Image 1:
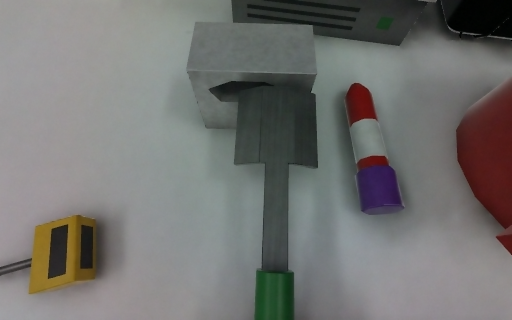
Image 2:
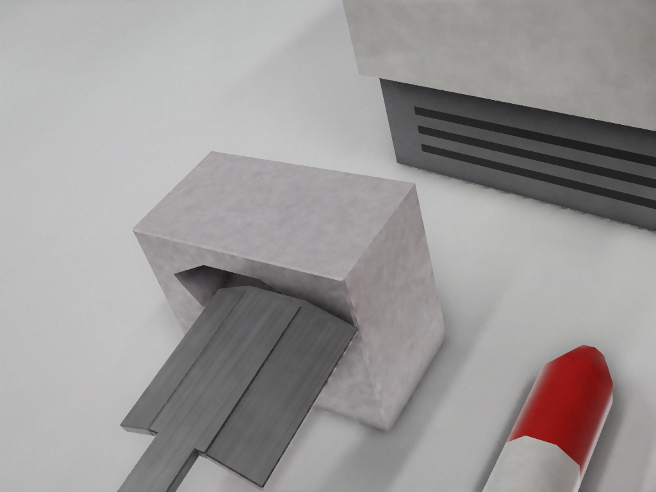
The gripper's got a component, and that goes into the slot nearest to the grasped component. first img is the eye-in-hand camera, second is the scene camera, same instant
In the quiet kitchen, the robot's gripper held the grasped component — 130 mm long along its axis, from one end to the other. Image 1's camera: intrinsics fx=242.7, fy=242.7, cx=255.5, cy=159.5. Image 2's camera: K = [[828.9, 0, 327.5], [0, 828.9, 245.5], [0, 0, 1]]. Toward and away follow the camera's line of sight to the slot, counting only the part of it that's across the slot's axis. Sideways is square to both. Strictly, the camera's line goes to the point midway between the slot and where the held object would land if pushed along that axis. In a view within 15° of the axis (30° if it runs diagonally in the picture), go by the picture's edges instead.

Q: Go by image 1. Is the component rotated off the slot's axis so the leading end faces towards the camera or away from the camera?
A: towards

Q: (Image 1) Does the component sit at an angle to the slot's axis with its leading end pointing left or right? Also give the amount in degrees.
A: right, 1°

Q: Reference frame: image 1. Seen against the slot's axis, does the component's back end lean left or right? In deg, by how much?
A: left, 1°

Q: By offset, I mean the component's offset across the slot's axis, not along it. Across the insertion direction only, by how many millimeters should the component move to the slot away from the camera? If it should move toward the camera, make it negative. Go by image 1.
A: +0.8 mm

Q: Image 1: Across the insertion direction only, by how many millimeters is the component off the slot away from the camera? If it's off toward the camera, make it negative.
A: -0.8 mm
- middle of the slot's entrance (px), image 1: (248, 92)
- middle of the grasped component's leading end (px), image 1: (277, 93)
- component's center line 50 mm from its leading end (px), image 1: (275, 193)
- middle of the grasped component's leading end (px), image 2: (287, 311)
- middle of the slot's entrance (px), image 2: (241, 297)
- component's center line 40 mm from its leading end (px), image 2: (183, 467)
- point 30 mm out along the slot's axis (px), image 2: (160, 394)
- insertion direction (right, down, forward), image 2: [0.50, -0.64, 0.58]
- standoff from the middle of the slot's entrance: 0.0012 m
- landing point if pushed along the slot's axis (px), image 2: (290, 307)
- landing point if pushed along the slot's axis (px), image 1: (277, 91)
